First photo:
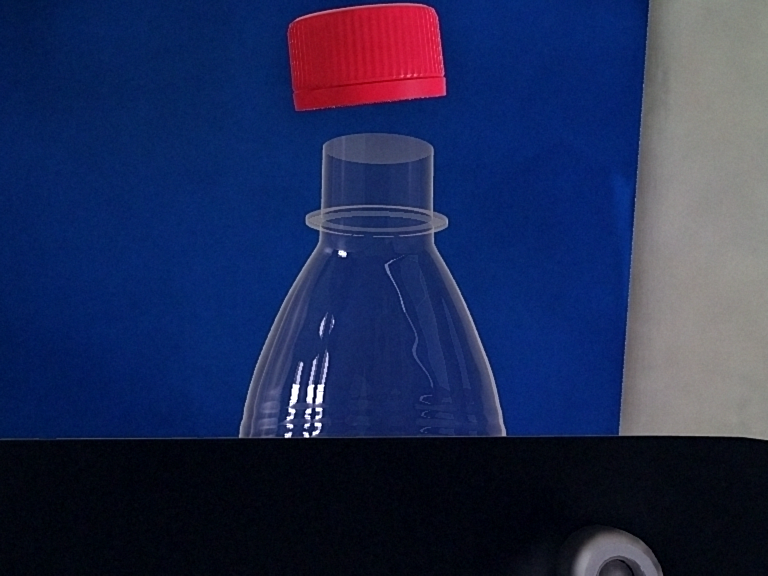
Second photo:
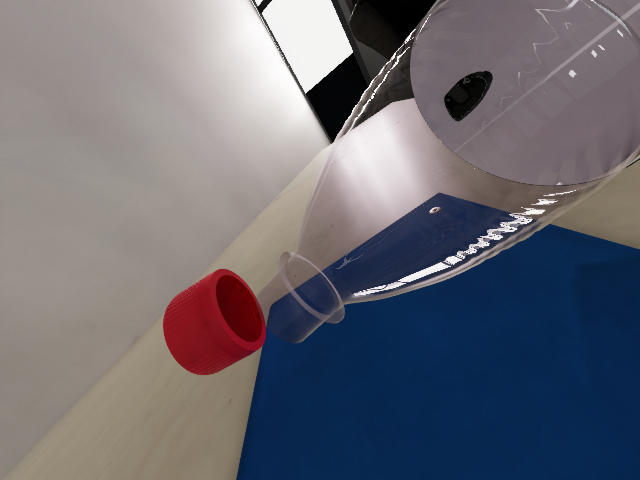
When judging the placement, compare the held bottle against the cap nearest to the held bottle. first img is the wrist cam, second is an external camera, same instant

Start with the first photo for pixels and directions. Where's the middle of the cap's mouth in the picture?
[370, 102]
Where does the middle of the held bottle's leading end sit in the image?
[378, 149]
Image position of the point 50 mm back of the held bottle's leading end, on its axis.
[374, 369]
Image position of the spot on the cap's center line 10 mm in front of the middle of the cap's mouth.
[375, 150]
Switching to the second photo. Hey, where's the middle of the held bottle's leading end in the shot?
[283, 312]
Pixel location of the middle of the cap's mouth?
[241, 306]
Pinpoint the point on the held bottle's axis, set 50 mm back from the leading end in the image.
[379, 219]
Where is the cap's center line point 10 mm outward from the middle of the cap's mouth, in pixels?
[265, 292]
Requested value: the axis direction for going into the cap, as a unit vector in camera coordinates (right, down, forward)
[-0.86, 0.51, -0.02]
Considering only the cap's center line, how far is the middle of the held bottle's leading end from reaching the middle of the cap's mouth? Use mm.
10.4 mm
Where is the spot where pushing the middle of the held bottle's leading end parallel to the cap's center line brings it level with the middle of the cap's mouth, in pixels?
[260, 326]
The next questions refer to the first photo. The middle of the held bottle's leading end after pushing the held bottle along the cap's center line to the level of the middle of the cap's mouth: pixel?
[373, 102]
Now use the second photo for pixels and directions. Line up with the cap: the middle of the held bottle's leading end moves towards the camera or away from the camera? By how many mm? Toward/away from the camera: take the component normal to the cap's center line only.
Towards, 6.6 mm
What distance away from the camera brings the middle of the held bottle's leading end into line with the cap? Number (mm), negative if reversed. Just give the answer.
-6.6
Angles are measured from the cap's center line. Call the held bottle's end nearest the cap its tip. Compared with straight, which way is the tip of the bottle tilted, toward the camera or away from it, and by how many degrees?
Away from the camera, 16°
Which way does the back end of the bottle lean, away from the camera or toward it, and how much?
Toward the camera, 16 degrees.
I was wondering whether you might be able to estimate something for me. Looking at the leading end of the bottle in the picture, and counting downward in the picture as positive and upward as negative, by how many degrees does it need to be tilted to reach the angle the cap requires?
-13°
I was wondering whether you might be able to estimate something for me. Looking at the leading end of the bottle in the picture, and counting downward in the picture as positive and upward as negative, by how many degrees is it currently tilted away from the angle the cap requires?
+13°
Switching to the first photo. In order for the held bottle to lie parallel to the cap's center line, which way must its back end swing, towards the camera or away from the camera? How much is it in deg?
Away, 19 deg
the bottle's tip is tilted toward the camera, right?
no
